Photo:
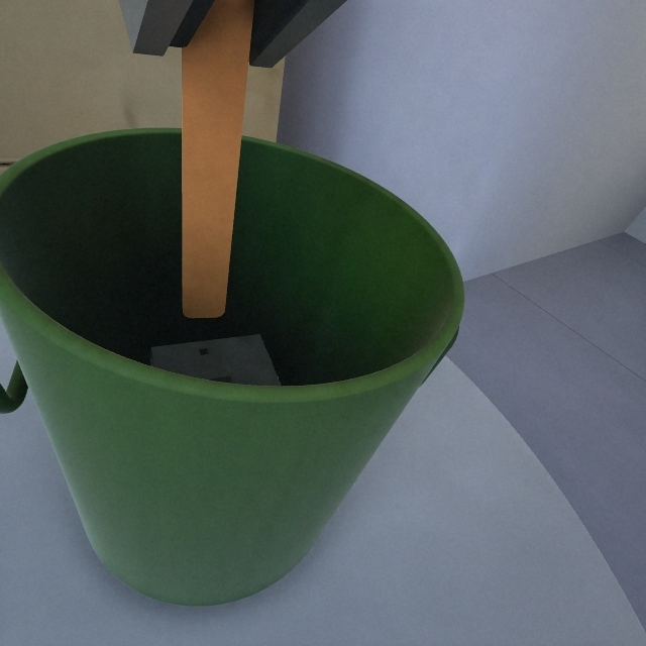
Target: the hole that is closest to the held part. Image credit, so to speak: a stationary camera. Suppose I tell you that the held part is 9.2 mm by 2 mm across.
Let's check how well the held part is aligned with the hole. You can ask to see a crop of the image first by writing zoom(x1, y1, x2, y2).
zoom(70, 180, 350, 460)
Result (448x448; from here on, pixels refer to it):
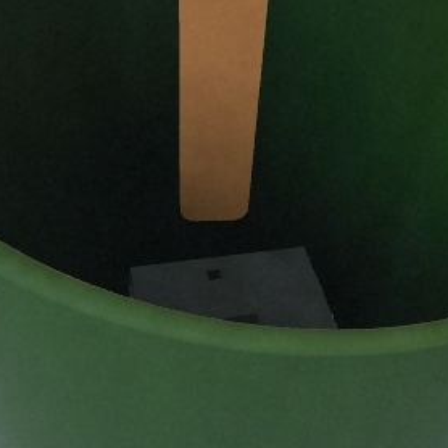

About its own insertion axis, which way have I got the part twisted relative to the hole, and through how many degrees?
Clockwise, through 7 degrees.

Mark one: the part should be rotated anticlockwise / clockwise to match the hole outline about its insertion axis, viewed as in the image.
anticlockwise

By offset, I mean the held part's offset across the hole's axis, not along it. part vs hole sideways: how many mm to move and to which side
3.7 mm, right

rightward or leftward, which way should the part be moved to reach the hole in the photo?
rightward

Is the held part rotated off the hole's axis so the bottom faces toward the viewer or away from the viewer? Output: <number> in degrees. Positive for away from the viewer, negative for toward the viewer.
1

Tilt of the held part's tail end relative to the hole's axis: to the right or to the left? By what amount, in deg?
left, 1 degree

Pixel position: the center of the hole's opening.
x=228, y=325

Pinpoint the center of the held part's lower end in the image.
x=213, y=215

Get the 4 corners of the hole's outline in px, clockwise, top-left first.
x=195, y=323, x=256, y=313, x=261, y=327, x=199, y=338

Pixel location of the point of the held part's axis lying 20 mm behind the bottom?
x=219, y=99

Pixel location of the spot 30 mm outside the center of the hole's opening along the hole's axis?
x=242, y=194

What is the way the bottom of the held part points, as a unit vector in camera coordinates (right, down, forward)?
[-0.23, 0.71, 0.66]

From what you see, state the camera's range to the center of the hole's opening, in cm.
11.5 cm

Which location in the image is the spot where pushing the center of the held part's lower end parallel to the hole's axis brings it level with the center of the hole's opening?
x=206, y=322
